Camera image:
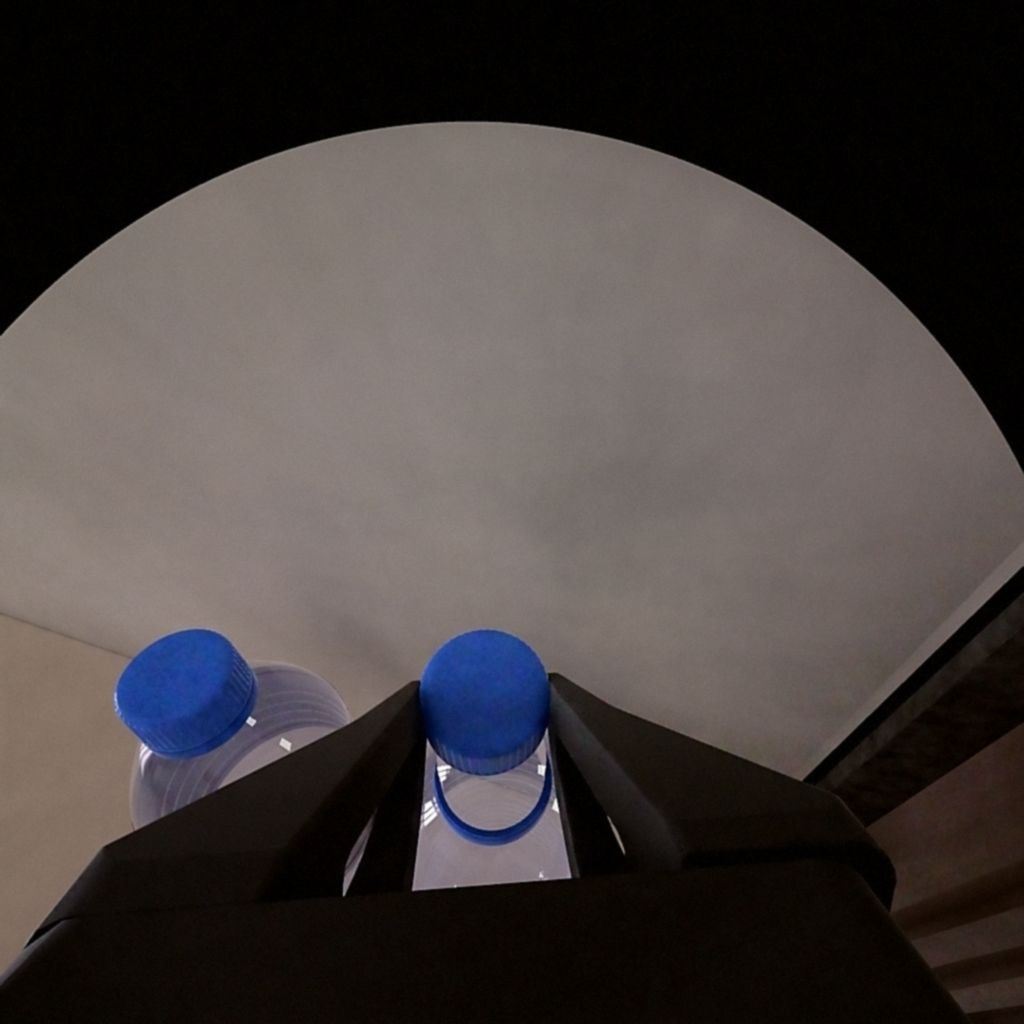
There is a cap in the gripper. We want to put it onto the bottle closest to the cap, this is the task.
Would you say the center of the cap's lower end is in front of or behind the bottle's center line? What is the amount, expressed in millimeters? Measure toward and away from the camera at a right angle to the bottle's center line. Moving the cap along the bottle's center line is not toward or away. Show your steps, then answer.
Lower end at (486, 707), bottle at (491, 754)
Gap along the axis ≈ 8.2 mm
Pushed straight on, it lands at (487, 723)
Its miss has a component of 31.6 px away from the viewer
Scale that way ≈ 4.16 px/mm
Offset = 31.6 / 4.16 = 7.6 mm
Final answer: Behind, 7.6 mm
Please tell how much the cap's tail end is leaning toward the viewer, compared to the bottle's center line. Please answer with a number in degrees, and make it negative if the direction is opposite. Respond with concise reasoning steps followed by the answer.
If it were straight, the cap would be seen about 26° from end-on
It's seen about 19° from end-on
Its tail end leans 26 - 19 = 7° toward the viewer, so its lower end points away from the viewer
Final answer: 7
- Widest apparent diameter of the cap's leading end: 129 px
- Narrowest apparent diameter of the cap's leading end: 125 px
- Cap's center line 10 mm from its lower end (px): (484, 692)
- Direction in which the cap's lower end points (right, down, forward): [-0.01, 0.63, 0.77]
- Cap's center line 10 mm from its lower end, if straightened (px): (484, 686)
